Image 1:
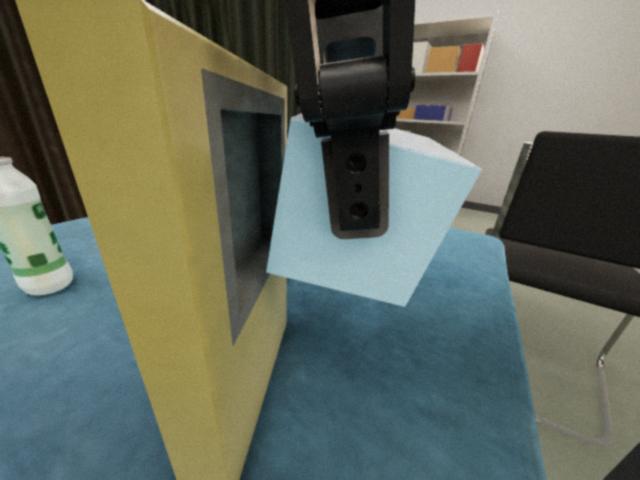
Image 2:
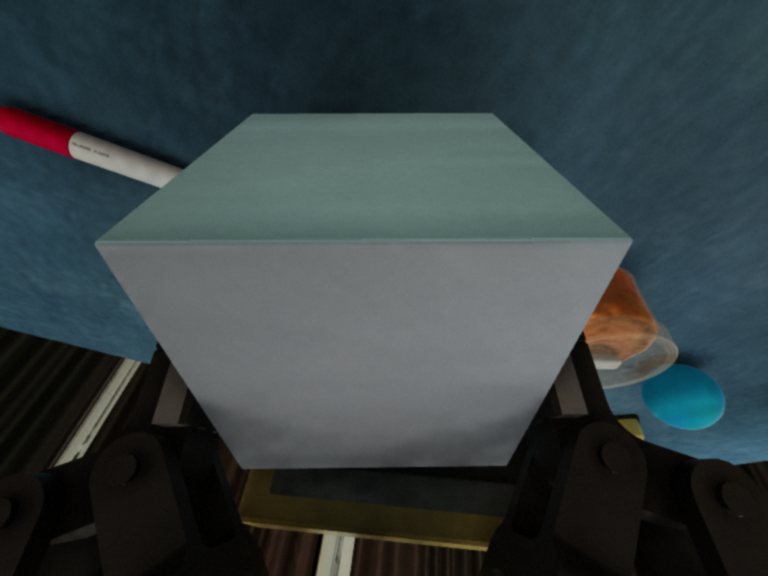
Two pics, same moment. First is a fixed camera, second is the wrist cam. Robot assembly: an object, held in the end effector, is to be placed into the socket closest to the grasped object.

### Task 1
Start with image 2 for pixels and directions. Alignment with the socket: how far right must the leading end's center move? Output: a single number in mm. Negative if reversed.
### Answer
18.0
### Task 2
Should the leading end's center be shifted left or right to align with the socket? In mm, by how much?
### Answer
right, 18.0 mm
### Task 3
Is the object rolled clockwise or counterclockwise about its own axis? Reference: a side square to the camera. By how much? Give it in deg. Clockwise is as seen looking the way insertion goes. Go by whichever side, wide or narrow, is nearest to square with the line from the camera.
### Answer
clockwise, 2 deg
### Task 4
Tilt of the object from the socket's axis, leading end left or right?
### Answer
right
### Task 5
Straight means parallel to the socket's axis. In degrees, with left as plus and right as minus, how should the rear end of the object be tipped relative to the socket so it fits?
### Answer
-2°
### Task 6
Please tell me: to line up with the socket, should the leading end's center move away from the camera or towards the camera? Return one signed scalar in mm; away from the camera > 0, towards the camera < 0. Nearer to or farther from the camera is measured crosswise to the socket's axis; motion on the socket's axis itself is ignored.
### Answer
6.4
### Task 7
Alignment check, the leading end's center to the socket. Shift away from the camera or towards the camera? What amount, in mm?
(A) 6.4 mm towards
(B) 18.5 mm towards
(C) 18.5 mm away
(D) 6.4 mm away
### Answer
D
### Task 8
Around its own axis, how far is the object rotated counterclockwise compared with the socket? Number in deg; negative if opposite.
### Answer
5
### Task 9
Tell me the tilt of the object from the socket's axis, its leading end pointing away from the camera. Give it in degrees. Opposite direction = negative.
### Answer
-10
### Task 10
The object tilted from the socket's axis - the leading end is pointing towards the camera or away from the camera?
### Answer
towards
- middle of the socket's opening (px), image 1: [263, 200]
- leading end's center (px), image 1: [292, 182]
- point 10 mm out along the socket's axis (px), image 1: [284, 202]
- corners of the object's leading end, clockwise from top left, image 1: [290, 117], [314, 106], [292, 213], [265, 273]
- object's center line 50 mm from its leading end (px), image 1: [383, 205]
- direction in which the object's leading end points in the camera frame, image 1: [-0.97, -0.25, -0.03]
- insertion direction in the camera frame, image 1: [-0.99, -0.09, 0.06]
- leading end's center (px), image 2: [375, 361]
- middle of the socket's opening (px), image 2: [426, 364]
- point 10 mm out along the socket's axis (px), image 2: [429, 350]
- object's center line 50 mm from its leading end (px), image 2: [372, 234]
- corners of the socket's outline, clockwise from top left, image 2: [343, 282], [511, 293], [552, 488], [304, 464]
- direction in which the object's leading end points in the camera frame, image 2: [0.00, 0.77, 0.64]
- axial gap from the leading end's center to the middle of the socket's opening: 10.1 mm
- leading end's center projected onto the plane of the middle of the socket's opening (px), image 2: [376, 374]
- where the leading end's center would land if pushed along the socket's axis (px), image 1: [273, 180]
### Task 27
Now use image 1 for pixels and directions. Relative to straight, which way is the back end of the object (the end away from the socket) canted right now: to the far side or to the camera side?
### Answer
Far side
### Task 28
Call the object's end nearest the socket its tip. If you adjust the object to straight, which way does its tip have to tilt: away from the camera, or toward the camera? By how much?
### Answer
Away from the camera, 4 degrees
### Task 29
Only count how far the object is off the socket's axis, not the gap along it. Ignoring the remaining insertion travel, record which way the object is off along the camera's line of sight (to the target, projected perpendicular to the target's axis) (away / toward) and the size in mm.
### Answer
Away, 16.3 mm
